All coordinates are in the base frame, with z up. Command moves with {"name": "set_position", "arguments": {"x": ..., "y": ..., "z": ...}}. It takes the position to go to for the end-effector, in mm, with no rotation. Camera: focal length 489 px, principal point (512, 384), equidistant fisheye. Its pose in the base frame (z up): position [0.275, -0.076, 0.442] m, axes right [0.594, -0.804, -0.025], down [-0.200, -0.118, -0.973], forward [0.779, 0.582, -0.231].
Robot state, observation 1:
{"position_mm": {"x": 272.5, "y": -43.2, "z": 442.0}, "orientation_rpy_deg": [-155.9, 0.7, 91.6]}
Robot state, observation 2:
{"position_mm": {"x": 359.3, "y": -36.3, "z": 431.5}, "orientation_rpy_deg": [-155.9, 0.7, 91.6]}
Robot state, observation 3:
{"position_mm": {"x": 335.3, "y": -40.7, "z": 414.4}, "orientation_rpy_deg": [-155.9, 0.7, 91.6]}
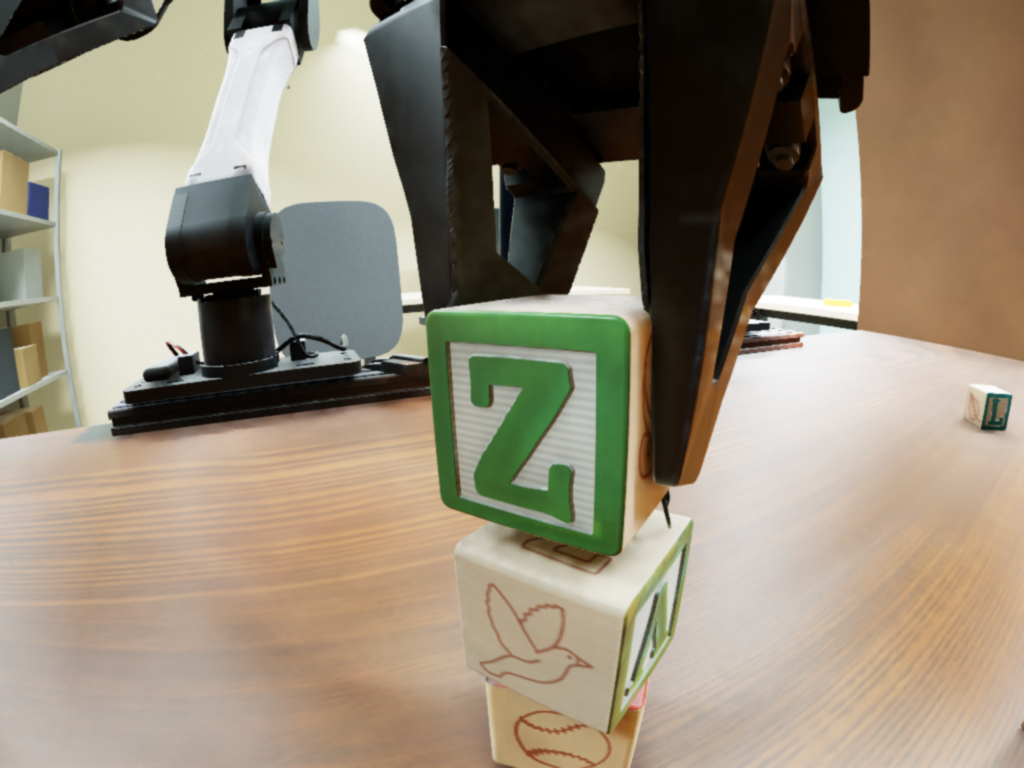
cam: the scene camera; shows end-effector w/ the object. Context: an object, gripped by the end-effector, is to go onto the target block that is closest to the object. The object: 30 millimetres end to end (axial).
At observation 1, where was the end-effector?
{"x": 272.5, "y": -43.2, "z": 442.0}
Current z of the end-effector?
414.4
